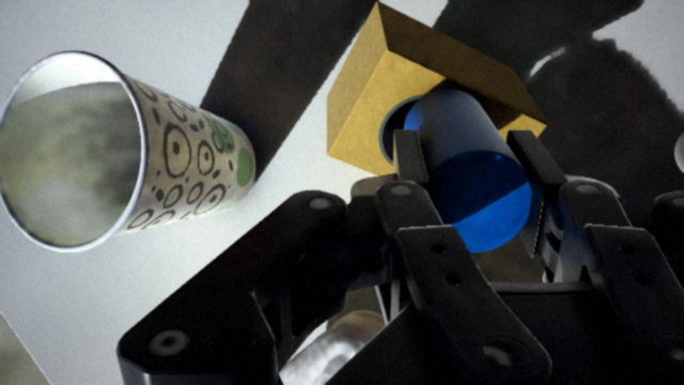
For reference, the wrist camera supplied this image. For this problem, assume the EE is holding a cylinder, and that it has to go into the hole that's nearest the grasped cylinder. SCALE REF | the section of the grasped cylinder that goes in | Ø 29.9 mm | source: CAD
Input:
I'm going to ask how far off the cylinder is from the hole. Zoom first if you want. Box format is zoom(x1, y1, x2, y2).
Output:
zoom(250, 0, 580, 330)
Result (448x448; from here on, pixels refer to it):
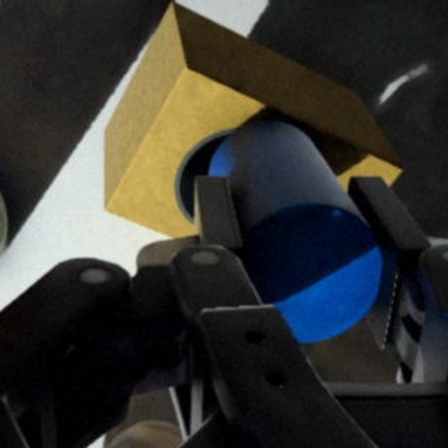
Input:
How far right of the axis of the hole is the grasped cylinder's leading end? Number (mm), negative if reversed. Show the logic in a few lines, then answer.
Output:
Leading end at [264, 175], hole at [237, 185]
Gap along the axis ≈ 3.9 mm
Pushed straight in, it lands at [262, 168]
Its miss has a component of 28.3 px right
Scale that way ≈ 3.79 px/mm
Offset = 28.3 / 3.79 = 7.5 mm
Answer: +7.5
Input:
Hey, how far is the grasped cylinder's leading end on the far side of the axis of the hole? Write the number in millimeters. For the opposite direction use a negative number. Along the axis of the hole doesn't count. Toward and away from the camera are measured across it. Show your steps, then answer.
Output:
Leading end at [264, 175], hole at [237, 185]
Gap along the axis ≈ 3.9 mm
Pushed straight in, it lands at [262, 168]
Its miss has a component of 9.0 px towards the camera
Scale that way ≈ 3.17 px/mm
Offset = 9.0 / 3.17 = 2.8 mm
Answer: -2.8
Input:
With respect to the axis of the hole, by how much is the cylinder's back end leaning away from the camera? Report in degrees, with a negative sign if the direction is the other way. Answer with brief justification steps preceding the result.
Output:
Leading end at [264, 175]
50 mm back along its center line: [300, 256]
If it were straight, that would be at [304, 296]
The difference has a component of 36.6 px towards the camera
At about 3.72 px/mm, that's 36.6 / 3.72 = 9.8 mm
Its back end leans asin(9.8 / 50) = 11° that way, so its leading end points away from the camera
Answer: -11
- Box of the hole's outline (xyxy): [179, 132, 295, 233]
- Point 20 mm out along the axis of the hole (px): [248, 226]
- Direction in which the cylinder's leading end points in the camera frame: [0.02, -0.43, 0.90]
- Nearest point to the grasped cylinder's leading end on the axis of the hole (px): [239, 192]
